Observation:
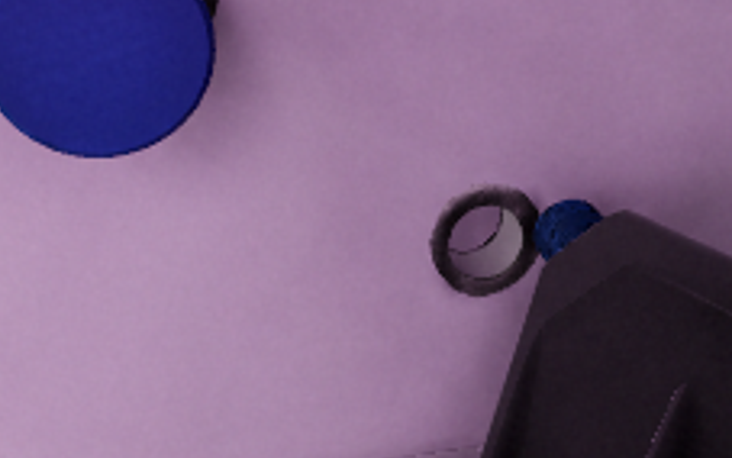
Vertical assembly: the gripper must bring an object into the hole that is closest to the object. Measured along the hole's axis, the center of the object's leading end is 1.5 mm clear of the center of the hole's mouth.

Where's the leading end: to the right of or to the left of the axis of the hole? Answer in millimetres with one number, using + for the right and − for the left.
+8.9
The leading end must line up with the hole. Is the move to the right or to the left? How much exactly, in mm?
Left, 8.9 mm
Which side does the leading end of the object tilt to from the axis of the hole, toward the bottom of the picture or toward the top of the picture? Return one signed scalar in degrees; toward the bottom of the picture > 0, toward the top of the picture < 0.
-1.9
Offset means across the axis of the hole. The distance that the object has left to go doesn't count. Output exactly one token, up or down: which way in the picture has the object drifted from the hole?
up
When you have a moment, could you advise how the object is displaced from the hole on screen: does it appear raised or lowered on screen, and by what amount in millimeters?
Raised, 1.0 mm
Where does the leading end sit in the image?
(567, 230)
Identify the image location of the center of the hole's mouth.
(486, 243)
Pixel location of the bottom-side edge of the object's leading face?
(566, 263)
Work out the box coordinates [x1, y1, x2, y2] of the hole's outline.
[449, 205, 523, 280]
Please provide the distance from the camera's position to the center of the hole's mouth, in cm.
15.1 cm
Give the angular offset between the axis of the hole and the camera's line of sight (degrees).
24.4°
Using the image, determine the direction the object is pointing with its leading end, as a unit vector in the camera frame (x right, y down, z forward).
[-0.29, -0.23, 0.93]
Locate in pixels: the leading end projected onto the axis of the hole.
(490, 247)
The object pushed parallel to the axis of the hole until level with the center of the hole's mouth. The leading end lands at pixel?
(563, 226)
